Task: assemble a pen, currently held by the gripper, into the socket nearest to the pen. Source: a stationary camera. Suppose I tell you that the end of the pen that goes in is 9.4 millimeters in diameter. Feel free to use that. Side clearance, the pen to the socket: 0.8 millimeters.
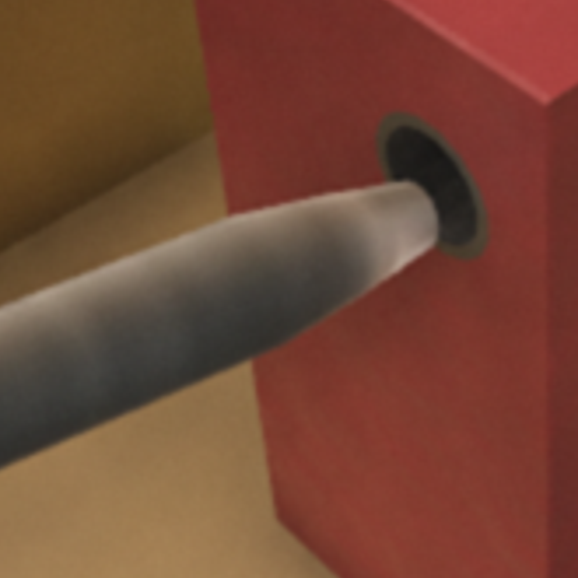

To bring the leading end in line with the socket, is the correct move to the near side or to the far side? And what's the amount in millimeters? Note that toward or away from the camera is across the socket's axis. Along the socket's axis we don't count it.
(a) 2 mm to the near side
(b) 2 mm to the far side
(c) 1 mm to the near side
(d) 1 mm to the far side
a
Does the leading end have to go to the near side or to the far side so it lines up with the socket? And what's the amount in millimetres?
2 mm to the near side
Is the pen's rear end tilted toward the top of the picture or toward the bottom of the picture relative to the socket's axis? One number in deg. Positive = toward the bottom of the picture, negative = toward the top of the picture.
-8
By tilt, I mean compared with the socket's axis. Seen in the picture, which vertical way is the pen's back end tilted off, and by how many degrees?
Up, 8°
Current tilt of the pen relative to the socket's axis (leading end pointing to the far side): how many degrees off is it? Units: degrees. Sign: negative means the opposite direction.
10
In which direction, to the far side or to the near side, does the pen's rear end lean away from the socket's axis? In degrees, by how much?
10 deg to the near side
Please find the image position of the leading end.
(414, 215)
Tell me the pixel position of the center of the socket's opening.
(431, 186)
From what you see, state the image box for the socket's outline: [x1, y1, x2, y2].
[385, 125, 477, 247]
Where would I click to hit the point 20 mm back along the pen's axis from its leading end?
(218, 296)
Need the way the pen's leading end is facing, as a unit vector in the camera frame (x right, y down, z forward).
[0.80, -0.34, 0.50]
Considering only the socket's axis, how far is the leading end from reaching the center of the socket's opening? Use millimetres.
2 mm
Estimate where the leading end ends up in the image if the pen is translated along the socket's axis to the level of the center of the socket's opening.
(430, 205)
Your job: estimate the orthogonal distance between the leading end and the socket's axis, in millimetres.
2
